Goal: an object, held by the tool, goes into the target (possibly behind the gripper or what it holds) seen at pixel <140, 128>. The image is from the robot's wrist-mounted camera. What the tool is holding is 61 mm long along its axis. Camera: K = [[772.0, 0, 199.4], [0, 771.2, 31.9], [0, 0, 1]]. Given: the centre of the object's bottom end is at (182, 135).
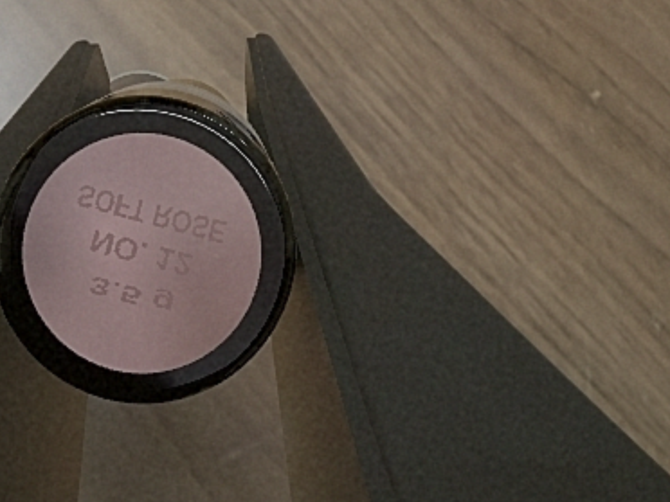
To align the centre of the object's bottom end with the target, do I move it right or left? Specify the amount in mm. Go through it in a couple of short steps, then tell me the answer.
Leading end at (182, 135), target at (140, 128)
Gap along the axis ≈ 20.7 mm
Pushed straight in, it lands at (156, 135)
Its miss has a component of 16.1 px right
Scale that way ≈ 6.06 px/mm
Offset = 16.1 / 6.06 = 2.7 mm
Answer: left, 2.7 mm
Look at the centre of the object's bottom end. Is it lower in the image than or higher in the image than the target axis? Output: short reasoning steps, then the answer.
Leading end at (182, 135), target at (140, 128)
Gap along the axis ≈ 20.7 mm
Pushed straight in, it lands at (156, 135)
Its miss has a component of 6.7 px down in the image
Scale that way ≈ 6.17 px/mm
Offset = 6.7 / 6.17 = 1.1 mm
Answer: lower
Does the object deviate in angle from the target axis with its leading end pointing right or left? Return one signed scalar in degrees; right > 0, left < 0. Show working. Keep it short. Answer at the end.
Leading end at (182, 135)
50 mm back along its center line: (154, 214)
If it were straight, that would be at (316, 140)
The difference has a component of 155.5 px left
At about 13.01 px/mm, that's 155.5 / 13.01 = 12.0 mm
Its rear end leans asin(12.0 / 50) = 14° that way, so its leading end points right
Answer: 14
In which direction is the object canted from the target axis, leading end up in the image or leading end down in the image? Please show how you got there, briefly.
Leading end at (182, 135)
50 mm back along its center line: (154, 214)
If it were straight, that would be at (316, 140)
The difference has a component of 73.1 px down in the image
At about 13.69 px/mm, that's 73.1 / 13.69 = 5.3 mm
Its rear end leans asin(5.3 / 50) = 6° that way, so its leading end points up in the image
Answer: up
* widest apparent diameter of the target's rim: 111 px
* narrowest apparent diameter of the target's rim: 107 px
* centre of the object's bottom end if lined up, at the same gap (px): (163, 127)
